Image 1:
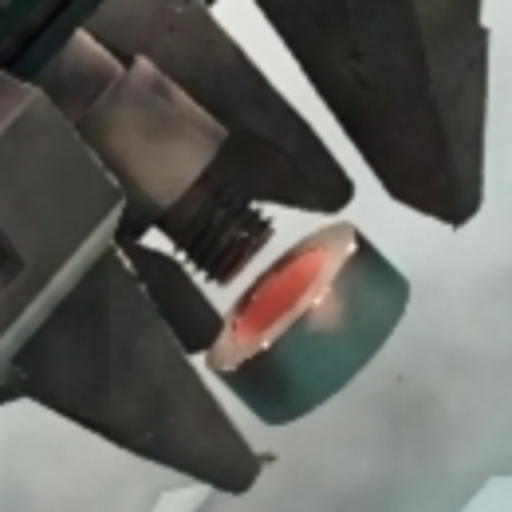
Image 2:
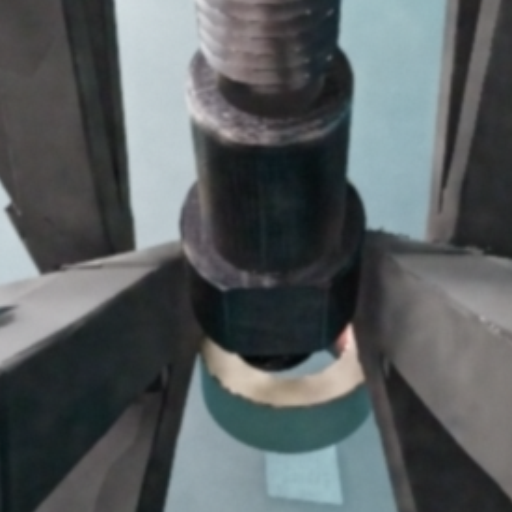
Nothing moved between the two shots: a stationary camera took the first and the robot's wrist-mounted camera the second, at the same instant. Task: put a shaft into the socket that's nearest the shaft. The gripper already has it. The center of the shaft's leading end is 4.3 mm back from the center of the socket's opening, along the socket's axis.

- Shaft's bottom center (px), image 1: [252, 258]
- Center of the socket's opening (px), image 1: [279, 294]
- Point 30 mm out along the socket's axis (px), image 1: [108, 122]
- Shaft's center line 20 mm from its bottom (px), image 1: [129, 150]
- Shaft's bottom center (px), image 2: [273, 335]
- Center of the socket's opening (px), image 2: [290, 333]
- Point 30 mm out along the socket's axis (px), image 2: [293, 157]
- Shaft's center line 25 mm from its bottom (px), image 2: [271, 225]
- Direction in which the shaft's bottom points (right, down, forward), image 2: [-0.02, 0.53, 0.85]
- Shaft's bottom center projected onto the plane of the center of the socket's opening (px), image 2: [273, 357]
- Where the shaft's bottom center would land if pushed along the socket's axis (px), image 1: [276, 282]
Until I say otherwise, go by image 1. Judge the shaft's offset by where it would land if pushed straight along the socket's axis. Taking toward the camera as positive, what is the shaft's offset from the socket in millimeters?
-5 mm
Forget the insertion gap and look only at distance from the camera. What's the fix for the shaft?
Move it toward the camera.
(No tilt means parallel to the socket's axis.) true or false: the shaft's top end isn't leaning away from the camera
false
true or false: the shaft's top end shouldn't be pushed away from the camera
true
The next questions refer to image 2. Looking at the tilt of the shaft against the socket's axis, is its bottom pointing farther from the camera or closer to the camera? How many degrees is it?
14 degrees farther
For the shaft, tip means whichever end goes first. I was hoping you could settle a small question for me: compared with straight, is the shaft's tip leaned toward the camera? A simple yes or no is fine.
No
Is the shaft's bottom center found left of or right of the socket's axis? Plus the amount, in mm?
2 mm left
